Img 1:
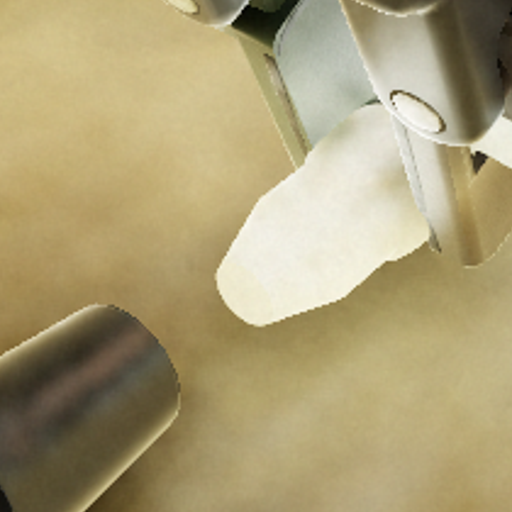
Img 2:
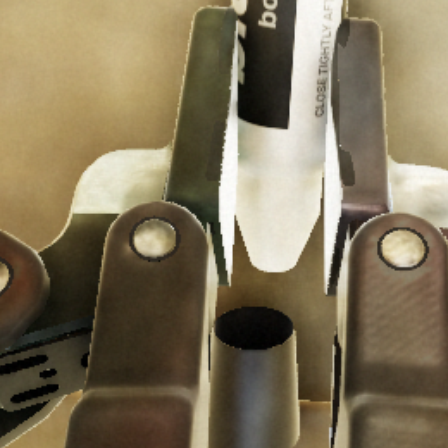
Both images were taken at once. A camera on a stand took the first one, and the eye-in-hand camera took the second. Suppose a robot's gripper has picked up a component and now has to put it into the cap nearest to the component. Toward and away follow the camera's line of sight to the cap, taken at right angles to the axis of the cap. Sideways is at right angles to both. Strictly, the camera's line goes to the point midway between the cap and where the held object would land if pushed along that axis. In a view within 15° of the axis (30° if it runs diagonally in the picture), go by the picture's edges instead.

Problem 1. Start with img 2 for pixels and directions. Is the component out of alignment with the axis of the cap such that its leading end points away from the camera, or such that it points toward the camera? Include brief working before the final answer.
If it were straight, the component would be seen about 62° from end-on
It's seen about 58° from end-on
Its tail end leans 62 - 58 = 4° toward the camera, so its leading end points away from the camera
So: away

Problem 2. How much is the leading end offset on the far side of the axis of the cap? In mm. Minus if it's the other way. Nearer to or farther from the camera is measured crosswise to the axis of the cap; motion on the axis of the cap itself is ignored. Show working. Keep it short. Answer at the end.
Img 2: leading end at [273, 259], cap at [253, 328]
Img 1: leading end at [244, 294], cap at [126, 366]
Let g be the gap along the axis, d the offset away from img 2's camera, and s the offset to the right in img 2
s ≈ 3.2 mm
In img 2 it looks 11.8 mm out along the axis: 0.84 g + 0.54 d - 0.01 s = 11.8
In img 1 it looks 14.9 mm out along the axis: 0.86 g - 0.44 d + 0.27 s = 14.9
Solving: g = 15.3 mm, d = -1.9 mm
So: -1.9
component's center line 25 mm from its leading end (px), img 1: [381, 182]
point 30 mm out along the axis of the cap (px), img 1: [300, 233]
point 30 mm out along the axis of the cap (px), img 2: [257, 176]
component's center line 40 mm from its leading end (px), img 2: [287, 39]
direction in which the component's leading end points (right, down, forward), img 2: [-0.09, 0.91, 0.41]
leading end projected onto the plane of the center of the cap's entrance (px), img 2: [271, 335]
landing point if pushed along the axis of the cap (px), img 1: [149, 368]
